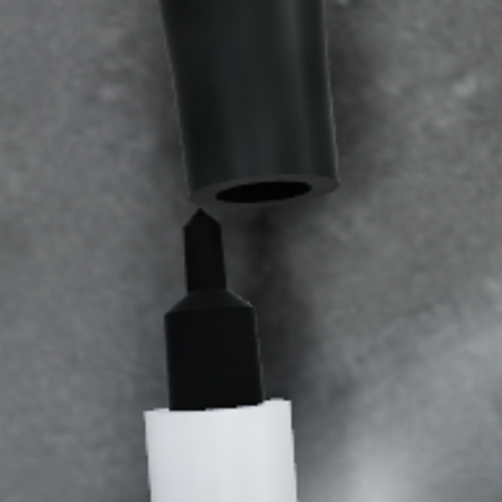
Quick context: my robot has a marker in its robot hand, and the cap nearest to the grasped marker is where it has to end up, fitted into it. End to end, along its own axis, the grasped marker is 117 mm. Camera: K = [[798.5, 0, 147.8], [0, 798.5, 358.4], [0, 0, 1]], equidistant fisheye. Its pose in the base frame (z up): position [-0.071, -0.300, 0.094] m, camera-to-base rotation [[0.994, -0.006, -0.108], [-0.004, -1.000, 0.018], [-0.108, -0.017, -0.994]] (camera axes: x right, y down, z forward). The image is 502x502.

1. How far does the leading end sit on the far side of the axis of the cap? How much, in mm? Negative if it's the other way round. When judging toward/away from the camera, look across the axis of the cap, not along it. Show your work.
Leading end at [199, 207], cap at [263, 192]
Gap along the axis ≈ 1.4 mm
Pushed straight in, it lands at [198, 194]
Its miss has a component of 3.5 px nearer to the camera
Scale that way ≈ 1.93 px/mm
Offset = 3.5 / 1.93 = 1.8 mm
Answer: -1.8
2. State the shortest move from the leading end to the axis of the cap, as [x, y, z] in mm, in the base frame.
[6.9, 0.6, -1.7]
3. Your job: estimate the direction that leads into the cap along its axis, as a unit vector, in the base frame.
[-0.08, 1.00, 0.02]
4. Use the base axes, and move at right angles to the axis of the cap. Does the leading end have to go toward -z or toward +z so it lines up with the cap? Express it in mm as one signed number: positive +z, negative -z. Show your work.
Move to the right ≈ 6.9 mm, along [1.00, 0.08, 0.02]
Move further from the camera ≈ 1.8 mm, along [0.02, 0.02, -1.00]
z: 6.9 × 0.02 + 1.8 × -1.0 = -1.7 mm
Answer: -1.7
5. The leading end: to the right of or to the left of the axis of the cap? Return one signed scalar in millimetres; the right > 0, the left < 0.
-6.9
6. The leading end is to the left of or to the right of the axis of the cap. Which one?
Left
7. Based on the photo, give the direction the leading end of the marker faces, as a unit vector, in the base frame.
[-0.08, 1.00, 0.01]
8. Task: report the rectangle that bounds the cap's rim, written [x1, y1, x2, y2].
[215, 180, 312, 202]
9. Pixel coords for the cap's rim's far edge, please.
[262, 202]
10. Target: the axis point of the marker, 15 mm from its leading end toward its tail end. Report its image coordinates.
[212, 349]
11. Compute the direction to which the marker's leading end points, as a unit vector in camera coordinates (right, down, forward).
[-0.08, -1.00, 0.01]
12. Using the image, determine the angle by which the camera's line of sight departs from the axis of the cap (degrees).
78
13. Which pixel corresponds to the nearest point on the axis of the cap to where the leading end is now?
[264, 204]
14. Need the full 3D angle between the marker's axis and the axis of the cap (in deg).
0
